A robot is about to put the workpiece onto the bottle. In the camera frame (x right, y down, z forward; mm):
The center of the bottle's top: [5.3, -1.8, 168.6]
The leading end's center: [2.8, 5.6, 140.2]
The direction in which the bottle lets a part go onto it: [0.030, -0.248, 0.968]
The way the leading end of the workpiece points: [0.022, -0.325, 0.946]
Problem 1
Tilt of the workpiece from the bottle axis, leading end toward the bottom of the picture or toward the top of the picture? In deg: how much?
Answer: 5° up
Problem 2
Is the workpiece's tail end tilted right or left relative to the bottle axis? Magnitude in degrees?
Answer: 0°
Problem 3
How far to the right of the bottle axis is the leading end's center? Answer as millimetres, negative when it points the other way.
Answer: -1.6
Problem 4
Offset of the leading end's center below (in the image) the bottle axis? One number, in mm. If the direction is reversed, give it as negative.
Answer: +0.1
